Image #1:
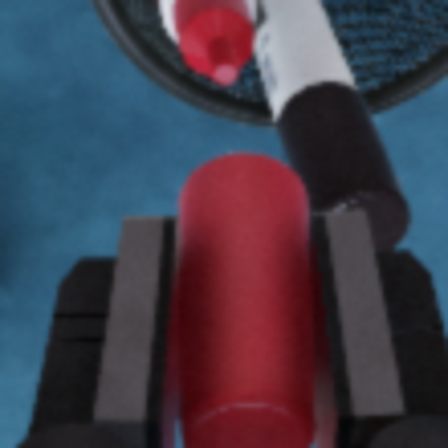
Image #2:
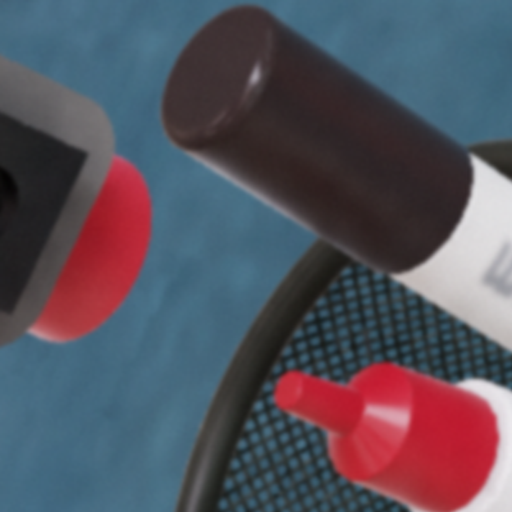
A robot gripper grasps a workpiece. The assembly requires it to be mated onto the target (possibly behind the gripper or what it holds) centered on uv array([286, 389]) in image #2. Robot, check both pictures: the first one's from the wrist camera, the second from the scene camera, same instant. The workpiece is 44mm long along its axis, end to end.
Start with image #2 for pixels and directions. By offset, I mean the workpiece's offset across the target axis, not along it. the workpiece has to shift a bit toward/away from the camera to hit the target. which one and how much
away, 2.5 mm
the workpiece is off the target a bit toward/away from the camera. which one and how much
toward, 2.5 mm
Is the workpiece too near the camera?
Yes
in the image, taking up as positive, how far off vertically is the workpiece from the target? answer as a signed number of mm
+5.2 mm
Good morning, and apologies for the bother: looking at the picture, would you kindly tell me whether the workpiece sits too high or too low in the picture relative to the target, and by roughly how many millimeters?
Too high, by 5.2 mm
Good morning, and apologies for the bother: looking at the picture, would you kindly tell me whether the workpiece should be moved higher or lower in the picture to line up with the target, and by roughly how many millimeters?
Lower, by 5.2 mm
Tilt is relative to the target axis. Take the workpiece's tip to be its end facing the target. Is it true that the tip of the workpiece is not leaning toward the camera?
Yes
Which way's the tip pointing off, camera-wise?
Away from the camera.
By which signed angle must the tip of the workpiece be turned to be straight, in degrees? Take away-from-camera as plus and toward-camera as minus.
-8°
